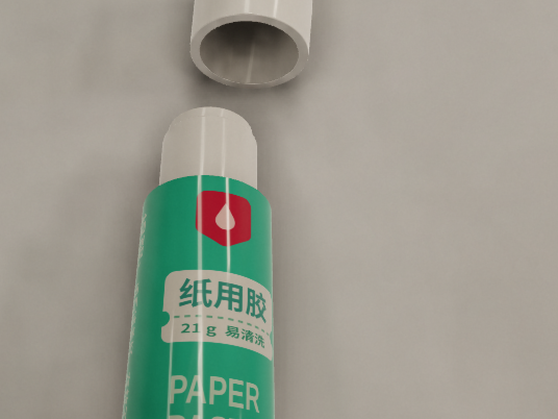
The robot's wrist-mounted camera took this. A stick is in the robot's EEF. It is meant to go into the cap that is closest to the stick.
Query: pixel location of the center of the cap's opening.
(248, 55)
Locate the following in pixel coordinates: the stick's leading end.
(210, 136)
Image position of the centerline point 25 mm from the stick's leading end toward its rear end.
(206, 239)
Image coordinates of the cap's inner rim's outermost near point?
(253, 21)
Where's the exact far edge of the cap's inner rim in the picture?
(244, 83)
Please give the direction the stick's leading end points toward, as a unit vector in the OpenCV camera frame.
[0.04, -0.89, 0.46]
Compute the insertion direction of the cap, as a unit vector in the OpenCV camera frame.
[0.10, -0.96, 0.27]
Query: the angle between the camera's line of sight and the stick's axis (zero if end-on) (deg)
50
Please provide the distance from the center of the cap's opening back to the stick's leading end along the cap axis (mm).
18
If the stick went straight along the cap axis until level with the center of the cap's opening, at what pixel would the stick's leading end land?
(218, 61)
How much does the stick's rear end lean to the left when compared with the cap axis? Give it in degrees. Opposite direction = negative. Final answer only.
-3
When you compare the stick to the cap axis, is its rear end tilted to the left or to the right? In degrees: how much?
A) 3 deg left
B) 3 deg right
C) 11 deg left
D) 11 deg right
B
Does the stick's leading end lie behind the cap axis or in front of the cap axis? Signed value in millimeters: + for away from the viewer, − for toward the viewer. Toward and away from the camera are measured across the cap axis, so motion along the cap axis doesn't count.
3
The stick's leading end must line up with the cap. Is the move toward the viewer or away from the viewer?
Toward
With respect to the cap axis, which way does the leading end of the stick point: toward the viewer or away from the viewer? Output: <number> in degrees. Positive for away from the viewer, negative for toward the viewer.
11
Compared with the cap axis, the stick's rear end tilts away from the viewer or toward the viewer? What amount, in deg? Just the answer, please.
11 deg toward
